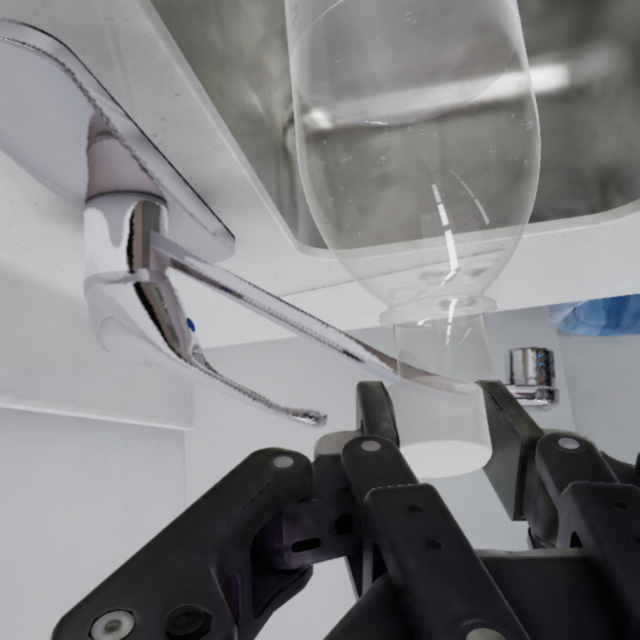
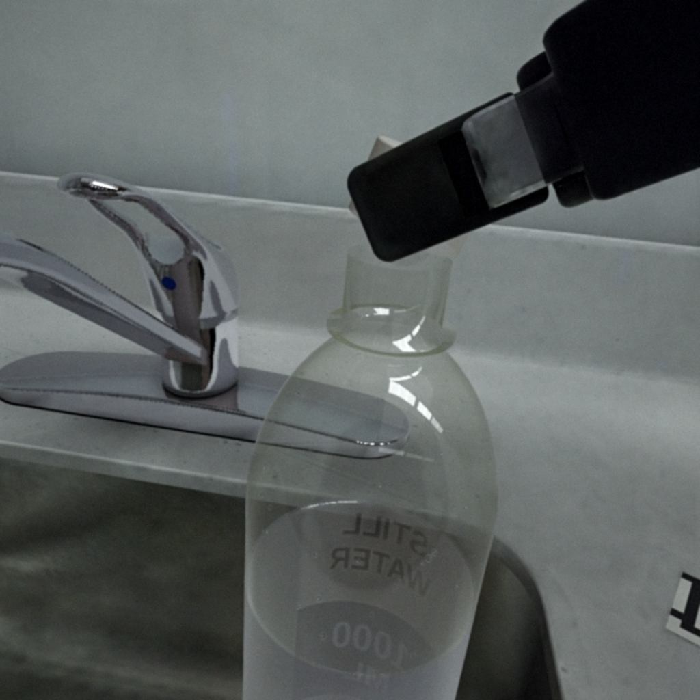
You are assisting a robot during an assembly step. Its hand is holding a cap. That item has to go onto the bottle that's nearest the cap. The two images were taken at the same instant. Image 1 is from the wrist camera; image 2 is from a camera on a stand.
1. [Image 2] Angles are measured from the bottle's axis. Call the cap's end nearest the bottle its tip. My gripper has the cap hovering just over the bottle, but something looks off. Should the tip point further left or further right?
Further right.
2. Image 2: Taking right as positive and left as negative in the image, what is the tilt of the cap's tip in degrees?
-18°
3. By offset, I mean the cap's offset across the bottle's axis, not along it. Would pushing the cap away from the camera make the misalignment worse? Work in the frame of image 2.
Yes
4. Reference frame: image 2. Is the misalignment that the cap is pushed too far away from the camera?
Yes
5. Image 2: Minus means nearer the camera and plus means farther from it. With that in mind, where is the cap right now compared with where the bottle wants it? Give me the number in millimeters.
+5.3 mm
